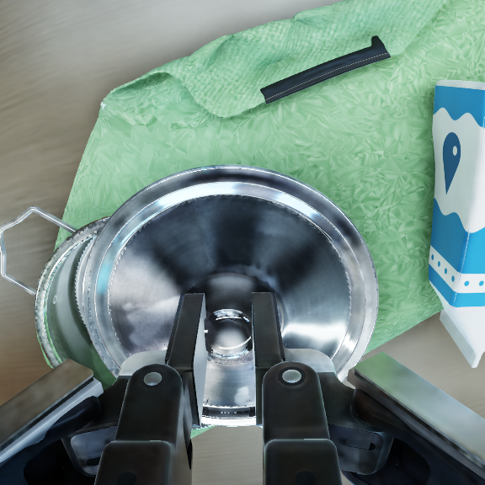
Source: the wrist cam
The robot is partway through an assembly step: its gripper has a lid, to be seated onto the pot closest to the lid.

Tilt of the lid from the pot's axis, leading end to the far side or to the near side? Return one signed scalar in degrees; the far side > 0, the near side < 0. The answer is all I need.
0.5
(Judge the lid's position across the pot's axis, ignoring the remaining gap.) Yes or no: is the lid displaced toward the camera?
Yes
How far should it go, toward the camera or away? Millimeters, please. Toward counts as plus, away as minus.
-21.3 mm
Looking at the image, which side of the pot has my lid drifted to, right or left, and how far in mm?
Right, 23.5 mm
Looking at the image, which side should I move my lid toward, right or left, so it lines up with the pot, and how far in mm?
Left, 23.5 mm
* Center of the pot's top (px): (154, 340)
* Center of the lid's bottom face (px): (229, 315)
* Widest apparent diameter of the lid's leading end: 294 px
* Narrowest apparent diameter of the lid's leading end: 257 px
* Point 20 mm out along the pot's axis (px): (144, 375)
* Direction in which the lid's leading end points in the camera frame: [-0.02, -0.49, 0.87]
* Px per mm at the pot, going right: 2.7
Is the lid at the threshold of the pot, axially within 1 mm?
No
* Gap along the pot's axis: 6.6 mm
